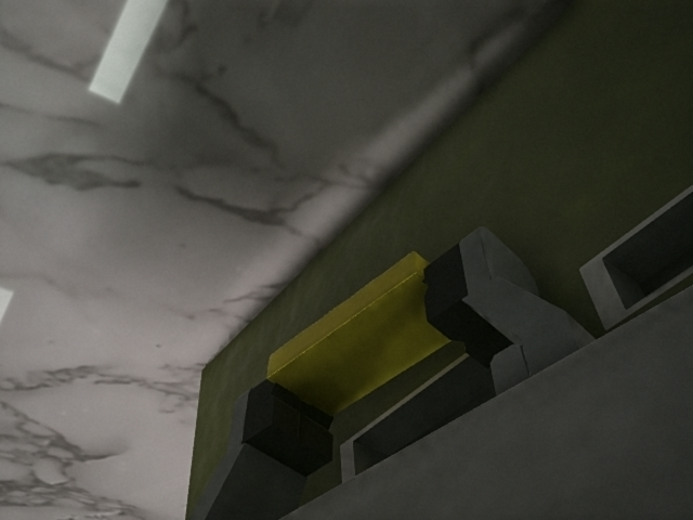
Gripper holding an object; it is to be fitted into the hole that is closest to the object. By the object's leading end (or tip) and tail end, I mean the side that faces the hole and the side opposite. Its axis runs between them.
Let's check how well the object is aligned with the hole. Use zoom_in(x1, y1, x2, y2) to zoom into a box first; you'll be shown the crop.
zoom_in(270, 120, 670, 520)
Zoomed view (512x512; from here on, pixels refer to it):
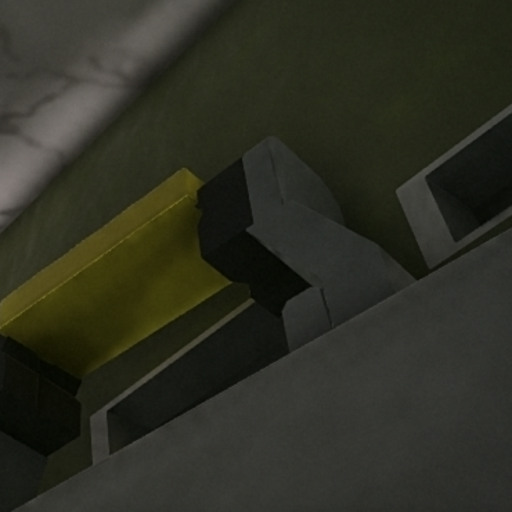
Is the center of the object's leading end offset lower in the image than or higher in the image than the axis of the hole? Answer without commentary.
higher
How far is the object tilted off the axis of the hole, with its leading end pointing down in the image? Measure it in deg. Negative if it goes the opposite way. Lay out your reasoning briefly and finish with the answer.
Leading end at (165, 309)
10 mm back along its center line: (124, 280)
If it were straight, that would be at (120, 288)
The difference has a component of 8.7 px up in the image
At about 6.07 px/mm, that's 8.7 / 6.07 = 1.4 mm
Its tail end leans asin(1.4 / 10) = 8° that way, so its leading end points down in the image
So: 8
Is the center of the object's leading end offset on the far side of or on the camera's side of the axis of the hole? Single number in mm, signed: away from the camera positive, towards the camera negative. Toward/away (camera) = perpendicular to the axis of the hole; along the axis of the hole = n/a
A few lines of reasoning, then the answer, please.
Leading end at (165, 309), hole at (202, 376)
Gap along the axis ≈ 6.1 mm
Pushed straight in, it lands at (191, 322)
Its miss has a component of 31.3 px away from the camera
Scale that way ≈ 3.67 px/mm
Offset = 31.3 / 3.67 = 8.5 mm
So: 8.5
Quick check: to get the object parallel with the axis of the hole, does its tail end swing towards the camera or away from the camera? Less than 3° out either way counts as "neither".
neither
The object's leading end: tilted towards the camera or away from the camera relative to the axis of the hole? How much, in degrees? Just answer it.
away, 2°
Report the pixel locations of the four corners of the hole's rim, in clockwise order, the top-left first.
(106, 411), (303, 265), (323, 332), (110, 476)
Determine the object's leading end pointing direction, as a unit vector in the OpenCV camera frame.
[0.70, 0.54, 0.46]
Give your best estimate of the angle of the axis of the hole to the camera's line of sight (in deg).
51°
